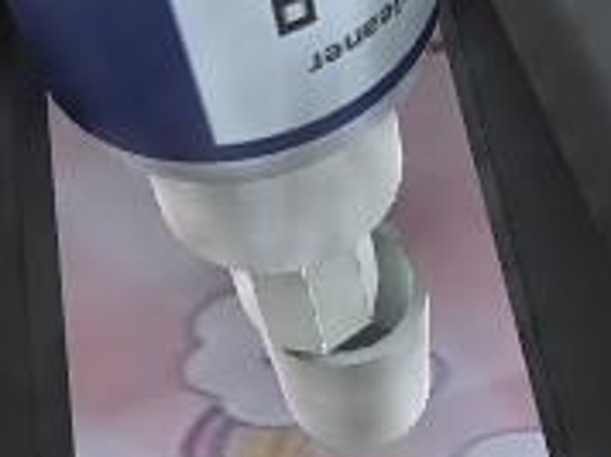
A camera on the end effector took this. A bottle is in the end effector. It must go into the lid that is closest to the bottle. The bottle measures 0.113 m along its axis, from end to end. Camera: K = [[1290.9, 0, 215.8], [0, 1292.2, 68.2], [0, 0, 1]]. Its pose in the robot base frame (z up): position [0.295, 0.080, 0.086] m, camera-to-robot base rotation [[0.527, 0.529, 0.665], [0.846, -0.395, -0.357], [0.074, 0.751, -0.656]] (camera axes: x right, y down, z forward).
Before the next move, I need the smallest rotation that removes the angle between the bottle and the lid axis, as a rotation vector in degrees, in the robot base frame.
[1, 1, -1]

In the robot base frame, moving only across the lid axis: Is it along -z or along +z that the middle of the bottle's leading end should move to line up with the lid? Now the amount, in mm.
-z, 2.1 mm

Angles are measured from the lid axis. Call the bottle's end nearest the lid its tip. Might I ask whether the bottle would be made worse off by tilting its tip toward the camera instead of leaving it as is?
Yes

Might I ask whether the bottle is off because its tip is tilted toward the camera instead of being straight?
Yes

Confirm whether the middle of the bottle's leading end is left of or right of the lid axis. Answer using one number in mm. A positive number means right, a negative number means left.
-2.9

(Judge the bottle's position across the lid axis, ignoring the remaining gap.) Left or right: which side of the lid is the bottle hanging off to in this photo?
left

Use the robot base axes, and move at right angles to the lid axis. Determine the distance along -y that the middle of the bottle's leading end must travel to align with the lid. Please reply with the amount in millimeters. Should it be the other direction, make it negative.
-2.6

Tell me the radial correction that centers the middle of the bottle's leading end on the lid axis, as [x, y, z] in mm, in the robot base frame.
[1.0, 2.6, -2.1]

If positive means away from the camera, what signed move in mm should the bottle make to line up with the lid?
+2.0 mm

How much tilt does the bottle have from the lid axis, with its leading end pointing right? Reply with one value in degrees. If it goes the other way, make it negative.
+1.2

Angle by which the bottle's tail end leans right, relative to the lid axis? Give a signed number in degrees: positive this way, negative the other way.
-1.2

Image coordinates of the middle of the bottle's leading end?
(311, 293)

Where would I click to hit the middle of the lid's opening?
(338, 285)

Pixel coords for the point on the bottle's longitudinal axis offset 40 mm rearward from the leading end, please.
(240, 24)

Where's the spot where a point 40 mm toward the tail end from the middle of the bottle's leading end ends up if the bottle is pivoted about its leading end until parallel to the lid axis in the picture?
(252, 32)

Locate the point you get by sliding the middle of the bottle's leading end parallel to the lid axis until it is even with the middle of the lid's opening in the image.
(314, 307)
